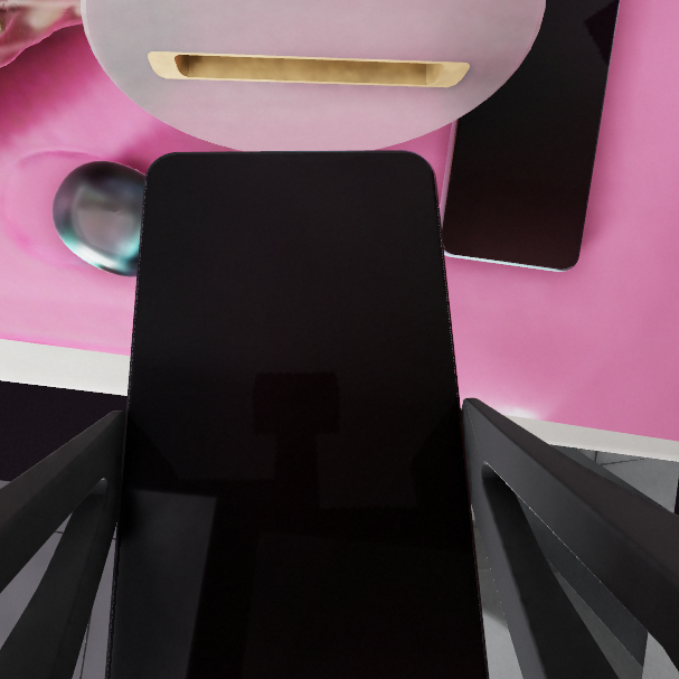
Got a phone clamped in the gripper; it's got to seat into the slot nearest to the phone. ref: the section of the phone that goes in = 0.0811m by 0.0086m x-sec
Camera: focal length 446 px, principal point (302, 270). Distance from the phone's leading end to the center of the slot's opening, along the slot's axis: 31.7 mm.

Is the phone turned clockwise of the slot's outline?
No.
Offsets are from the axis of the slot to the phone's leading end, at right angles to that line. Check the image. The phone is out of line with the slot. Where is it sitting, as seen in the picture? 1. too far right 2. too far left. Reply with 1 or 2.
2
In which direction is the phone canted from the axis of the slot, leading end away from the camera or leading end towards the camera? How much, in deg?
5° away
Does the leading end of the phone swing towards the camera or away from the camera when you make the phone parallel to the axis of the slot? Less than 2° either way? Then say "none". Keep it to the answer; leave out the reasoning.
Towards
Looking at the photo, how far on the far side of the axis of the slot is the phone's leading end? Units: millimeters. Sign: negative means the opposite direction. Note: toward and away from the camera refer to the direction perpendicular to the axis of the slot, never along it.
-7.4
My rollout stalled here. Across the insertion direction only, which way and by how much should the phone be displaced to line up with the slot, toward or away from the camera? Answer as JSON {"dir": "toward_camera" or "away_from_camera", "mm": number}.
{"dir": "away_from_camera", "mm": 7.4}
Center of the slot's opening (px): (311, 70)
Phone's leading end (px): (291, 155)
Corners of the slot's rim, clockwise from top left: (172, 54), (447, 64), (434, 85), (180, 77)
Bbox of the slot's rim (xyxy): [172, 54, 447, 85]
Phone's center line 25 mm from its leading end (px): (292, 237)
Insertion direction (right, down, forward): [-0.01, -0.98, 0.17]
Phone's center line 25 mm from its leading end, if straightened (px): (292, 239)
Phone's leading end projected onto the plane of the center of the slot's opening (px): (291, 55)
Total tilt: 5°
